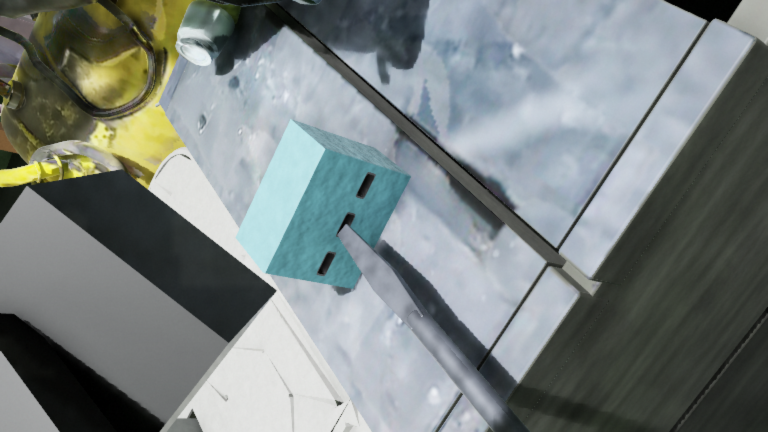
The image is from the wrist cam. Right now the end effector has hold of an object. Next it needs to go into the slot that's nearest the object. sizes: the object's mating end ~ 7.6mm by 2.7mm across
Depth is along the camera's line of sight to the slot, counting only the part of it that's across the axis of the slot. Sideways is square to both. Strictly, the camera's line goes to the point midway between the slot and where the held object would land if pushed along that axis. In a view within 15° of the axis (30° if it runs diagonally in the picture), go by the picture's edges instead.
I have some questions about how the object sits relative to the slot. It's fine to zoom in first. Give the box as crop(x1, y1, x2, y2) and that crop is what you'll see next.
crop(300, 180, 400, 280)
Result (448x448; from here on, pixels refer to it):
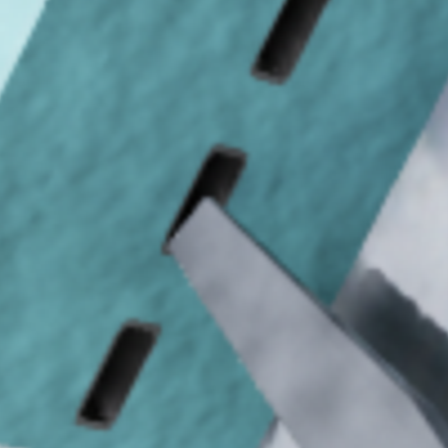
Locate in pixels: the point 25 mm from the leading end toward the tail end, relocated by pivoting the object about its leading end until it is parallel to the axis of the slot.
(364, 395)
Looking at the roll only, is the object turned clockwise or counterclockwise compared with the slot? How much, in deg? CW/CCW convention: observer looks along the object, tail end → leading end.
clockwise, 13 degrees
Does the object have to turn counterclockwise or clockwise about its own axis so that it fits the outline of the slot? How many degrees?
counterclockwise, 13 degrees
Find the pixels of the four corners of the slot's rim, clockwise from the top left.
(211, 150), (246, 159), (198, 254), (163, 245)
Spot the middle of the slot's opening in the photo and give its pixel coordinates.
(204, 202)
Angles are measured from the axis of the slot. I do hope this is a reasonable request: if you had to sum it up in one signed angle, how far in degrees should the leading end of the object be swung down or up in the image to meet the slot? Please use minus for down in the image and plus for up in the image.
-4°
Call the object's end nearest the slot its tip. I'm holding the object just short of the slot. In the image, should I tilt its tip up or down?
Down
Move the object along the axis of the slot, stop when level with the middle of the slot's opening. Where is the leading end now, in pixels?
(170, 203)
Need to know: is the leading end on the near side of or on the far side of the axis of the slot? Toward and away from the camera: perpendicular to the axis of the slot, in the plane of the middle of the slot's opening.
near side
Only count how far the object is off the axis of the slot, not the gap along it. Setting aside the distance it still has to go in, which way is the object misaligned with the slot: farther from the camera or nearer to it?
Nearer
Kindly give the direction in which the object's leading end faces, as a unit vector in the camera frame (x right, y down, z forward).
[-0.48, -0.51, 0.71]
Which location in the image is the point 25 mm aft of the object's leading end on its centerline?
(349, 411)
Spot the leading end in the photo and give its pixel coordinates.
(189, 221)
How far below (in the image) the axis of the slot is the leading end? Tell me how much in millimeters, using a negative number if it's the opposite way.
2
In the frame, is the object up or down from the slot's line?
It's down from the line in the frame.
